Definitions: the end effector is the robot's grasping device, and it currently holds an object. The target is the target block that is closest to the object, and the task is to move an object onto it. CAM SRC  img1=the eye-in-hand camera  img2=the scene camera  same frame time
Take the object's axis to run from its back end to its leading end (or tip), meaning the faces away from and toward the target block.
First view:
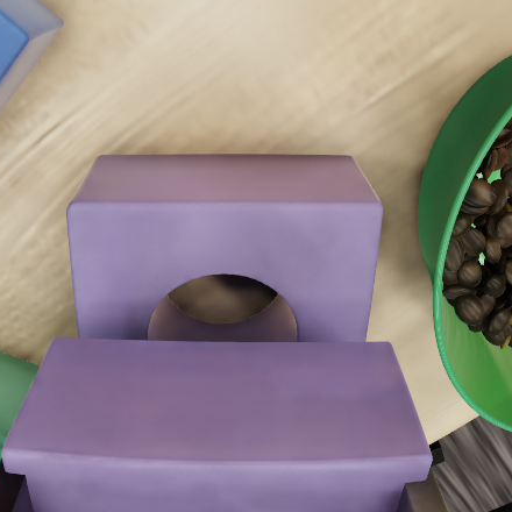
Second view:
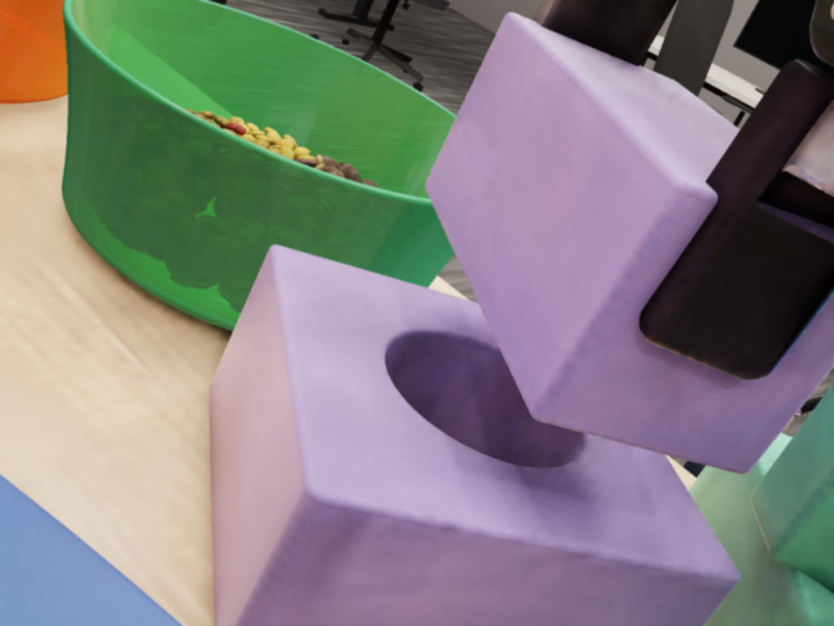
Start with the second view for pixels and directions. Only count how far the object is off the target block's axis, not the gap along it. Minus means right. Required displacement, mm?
5.0 mm

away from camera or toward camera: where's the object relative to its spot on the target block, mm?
away from camera, 2.2 mm

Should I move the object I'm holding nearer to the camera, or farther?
I should move it nearer.
